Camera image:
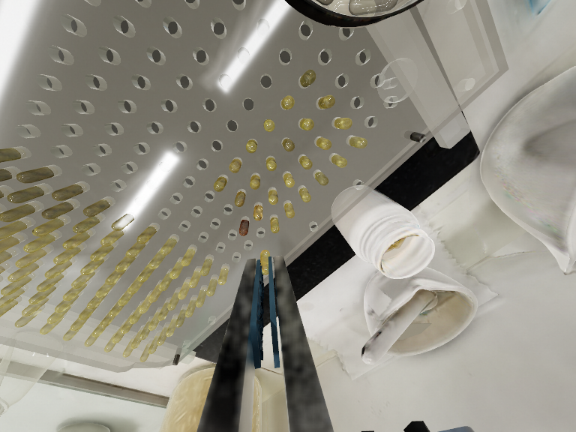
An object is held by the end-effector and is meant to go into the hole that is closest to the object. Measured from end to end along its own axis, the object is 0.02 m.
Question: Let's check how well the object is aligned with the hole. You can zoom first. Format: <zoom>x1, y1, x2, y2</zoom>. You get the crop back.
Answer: <zoom>210, 170, 310, 270</zoom>
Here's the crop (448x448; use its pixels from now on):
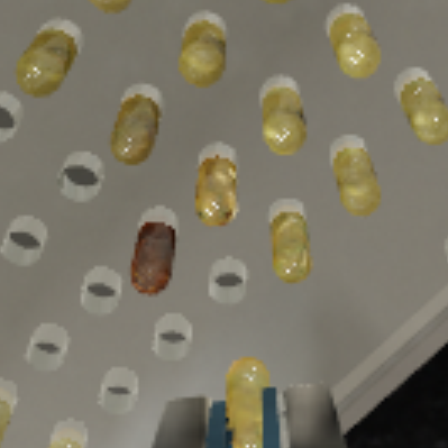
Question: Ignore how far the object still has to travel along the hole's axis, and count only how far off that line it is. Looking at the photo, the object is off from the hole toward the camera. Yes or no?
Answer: Yes
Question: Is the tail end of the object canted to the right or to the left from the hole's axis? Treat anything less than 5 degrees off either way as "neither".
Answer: neither
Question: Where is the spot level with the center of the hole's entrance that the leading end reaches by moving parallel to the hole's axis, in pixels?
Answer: (245, 270)
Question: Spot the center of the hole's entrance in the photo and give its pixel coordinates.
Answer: (228, 289)
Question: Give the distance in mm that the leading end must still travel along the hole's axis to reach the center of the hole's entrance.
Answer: 26.1 mm
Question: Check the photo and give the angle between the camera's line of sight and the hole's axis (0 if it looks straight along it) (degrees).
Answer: 32.4 degrees
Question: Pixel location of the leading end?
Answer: (247, 365)
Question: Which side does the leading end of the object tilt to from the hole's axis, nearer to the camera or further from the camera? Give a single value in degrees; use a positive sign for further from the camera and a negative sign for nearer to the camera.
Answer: -0.7
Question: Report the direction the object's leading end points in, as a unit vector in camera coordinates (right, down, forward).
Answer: [-0.13, -0.46, 0.88]
